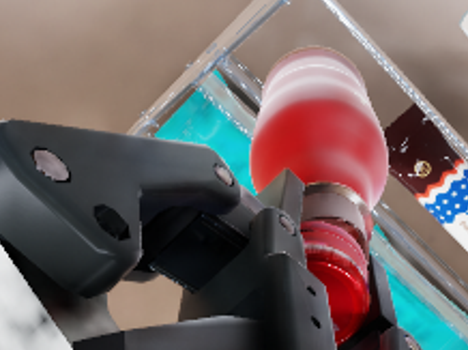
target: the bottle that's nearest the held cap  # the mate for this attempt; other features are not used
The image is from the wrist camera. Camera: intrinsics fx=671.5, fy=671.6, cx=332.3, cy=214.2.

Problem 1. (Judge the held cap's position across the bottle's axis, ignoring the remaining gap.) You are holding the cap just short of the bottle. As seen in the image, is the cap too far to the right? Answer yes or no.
No
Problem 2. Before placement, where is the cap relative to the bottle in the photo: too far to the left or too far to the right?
It's too far to the left.
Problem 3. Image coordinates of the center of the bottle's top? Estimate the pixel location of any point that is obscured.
(325, 255)
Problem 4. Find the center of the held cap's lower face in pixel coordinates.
(312, 269)
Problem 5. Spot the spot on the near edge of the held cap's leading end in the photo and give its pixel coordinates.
(309, 219)
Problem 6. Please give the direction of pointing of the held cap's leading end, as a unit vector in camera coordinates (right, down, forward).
[-0.01, -0.39, 0.92]
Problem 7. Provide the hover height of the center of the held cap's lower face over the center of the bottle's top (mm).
7
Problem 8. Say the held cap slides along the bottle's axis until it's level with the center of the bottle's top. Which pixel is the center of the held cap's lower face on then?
(311, 256)
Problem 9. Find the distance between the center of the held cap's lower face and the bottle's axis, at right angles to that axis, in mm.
4
